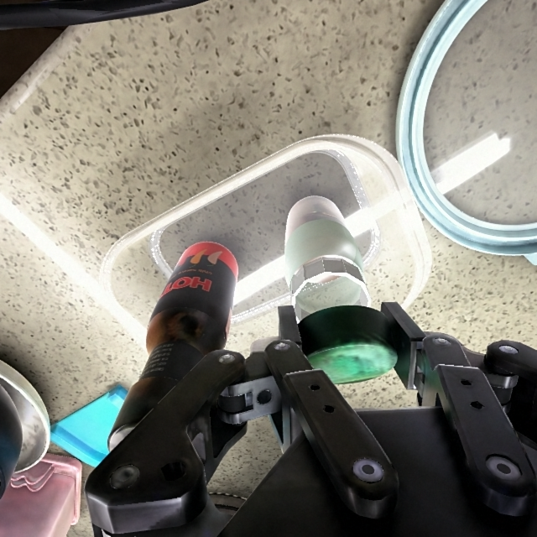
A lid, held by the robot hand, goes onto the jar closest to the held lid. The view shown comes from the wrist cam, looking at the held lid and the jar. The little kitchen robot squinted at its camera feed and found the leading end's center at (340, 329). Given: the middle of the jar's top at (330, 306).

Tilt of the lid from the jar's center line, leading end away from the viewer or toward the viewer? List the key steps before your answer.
If it were straight, the lid would be seen about 39° from end-on
It's seen about 62° from end-on
Its back end leans 62 - 39 = 23° away from the viewer, so its leading end points toward the viewer
Final answer: Toward

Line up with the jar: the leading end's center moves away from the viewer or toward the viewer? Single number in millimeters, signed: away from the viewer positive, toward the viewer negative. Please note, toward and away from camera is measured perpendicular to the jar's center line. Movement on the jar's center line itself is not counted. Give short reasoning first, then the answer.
Leading end at (340, 329), jar at (330, 306)
Gap along the axis ≈ 8.2 mm
Pushed straight on, it lands at (338, 318)
Its miss has a component of 13.1 px away from the viewer
Scale that way ≈ 1.78 px/mm
Offset = 13.1 / 1.78 = 7.4 mm
Final answer: -7.4
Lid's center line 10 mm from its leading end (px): (344, 350)
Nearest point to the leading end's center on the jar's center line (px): (332, 317)
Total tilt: 23°
